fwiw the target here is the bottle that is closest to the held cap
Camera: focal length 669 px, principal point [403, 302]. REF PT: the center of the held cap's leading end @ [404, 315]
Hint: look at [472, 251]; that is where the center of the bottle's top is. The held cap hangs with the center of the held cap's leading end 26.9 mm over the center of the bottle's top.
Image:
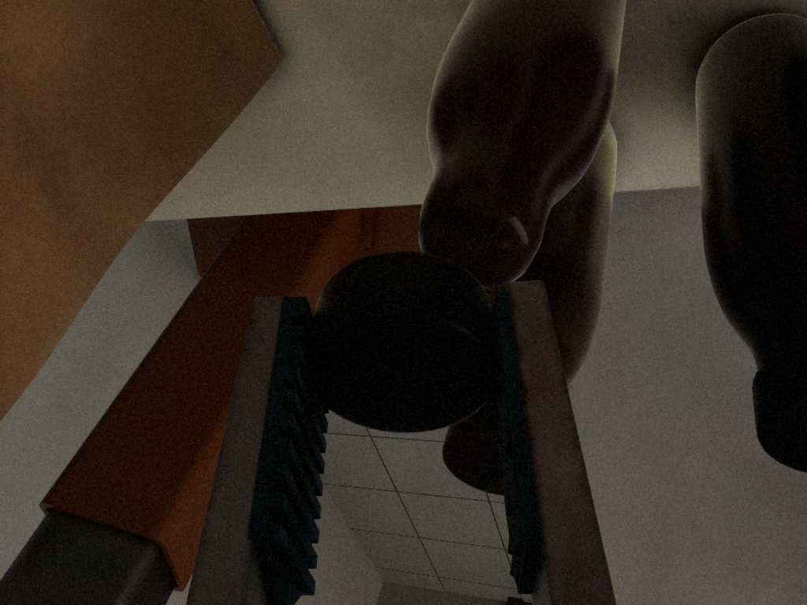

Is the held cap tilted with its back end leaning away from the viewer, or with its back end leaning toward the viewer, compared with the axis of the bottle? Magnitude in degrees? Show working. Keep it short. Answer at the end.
Leading end at [404, 315]
10 mm back along its center line: [402, 358]
If it were straight, that would be at [388, 356]
The difference has a component of 2.1 px toward the viewer
At about 3.65 px/mm, that's 2.1 / 3.65 = 0.6 mm
Its back end leans asin(0.6 / 10) = 3° that way, so its leading end points away from the viewer
Final answer: Toward, 3 deg
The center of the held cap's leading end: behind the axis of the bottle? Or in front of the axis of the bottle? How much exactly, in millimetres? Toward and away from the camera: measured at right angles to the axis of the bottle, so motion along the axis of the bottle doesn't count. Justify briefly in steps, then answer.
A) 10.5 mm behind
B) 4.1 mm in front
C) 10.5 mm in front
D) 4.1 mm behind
Leading end at [404, 315], bottle at [472, 251]
Gap along the axis ≈ 26.9 mm
Pushed straight on, it lands at [439, 224]
Its miss has a component of 14.8 px toward the viewer
Scale that way ≈ 3.65 px/mm
Offset = 14.8 / 3.65 = 4.1 mm
Final answer: B
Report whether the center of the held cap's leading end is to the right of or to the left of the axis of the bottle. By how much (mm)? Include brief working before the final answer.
Leading end at [404, 315], bottle at [472, 251]
Gap along the axis ≈ 26.9 mm
Pushed straight on, it lands at [439, 224]
Its miss has a component of 39.9 px to the left
Scale that way ≈ 4.79 px/mm
Offset = 39.9 / 4.79 = 8.3 mm
Final answer: Left, 8.3 mm
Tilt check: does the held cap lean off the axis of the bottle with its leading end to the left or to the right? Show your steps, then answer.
Leading end at [404, 315]
10 mm back along its center line: [402, 358]
If it were straight, that would be at [388, 356]
The difference has a component of 13.7 px to the right
At about 5.9 px/mm, that's 13.7 / 5.9 = 2.3 mm
Its back end leans asin(2.3 / 10) = 13° that way, so its leading end points to the left
Final answer: Left
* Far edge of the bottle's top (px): [459, 285]
